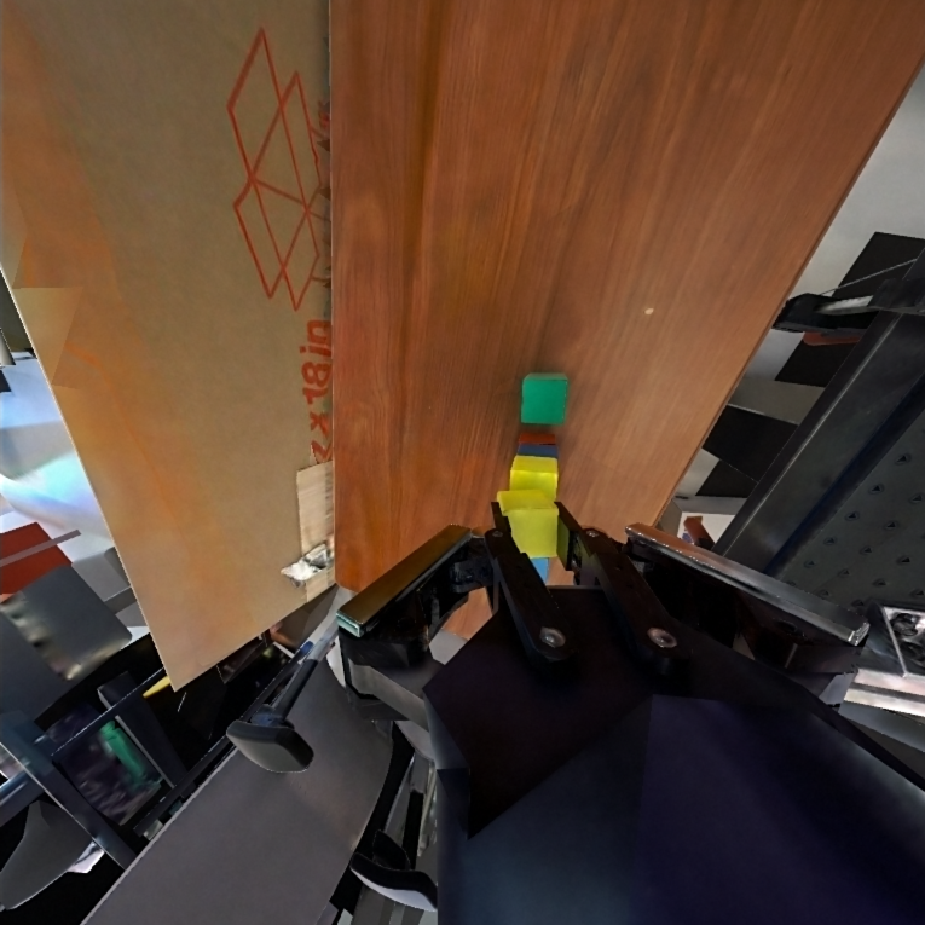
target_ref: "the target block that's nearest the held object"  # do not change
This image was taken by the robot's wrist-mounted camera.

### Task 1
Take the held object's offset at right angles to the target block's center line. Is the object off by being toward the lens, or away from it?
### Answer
Toward the lens, 5.7 mm.
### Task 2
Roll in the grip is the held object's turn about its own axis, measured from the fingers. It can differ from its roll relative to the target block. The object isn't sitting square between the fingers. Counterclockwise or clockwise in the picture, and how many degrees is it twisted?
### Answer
Counterclockwise, 3°
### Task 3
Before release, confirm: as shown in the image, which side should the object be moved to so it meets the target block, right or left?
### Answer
Right
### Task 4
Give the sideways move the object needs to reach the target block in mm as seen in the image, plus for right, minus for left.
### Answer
+6.0 mm
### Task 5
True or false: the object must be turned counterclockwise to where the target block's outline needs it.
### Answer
False
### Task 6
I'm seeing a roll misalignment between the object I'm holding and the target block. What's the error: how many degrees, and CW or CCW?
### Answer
4° CCW
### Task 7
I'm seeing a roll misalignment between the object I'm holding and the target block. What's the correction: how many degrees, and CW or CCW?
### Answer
4° CW
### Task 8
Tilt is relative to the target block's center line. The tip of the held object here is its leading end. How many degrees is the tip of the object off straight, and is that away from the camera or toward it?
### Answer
10°, away from the camera
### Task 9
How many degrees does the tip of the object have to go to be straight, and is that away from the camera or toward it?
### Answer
10°, toward the camera
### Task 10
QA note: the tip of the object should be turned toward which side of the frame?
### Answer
Right
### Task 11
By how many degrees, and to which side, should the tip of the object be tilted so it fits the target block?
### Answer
15° to the right
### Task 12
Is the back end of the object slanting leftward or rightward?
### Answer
It slants rightward.
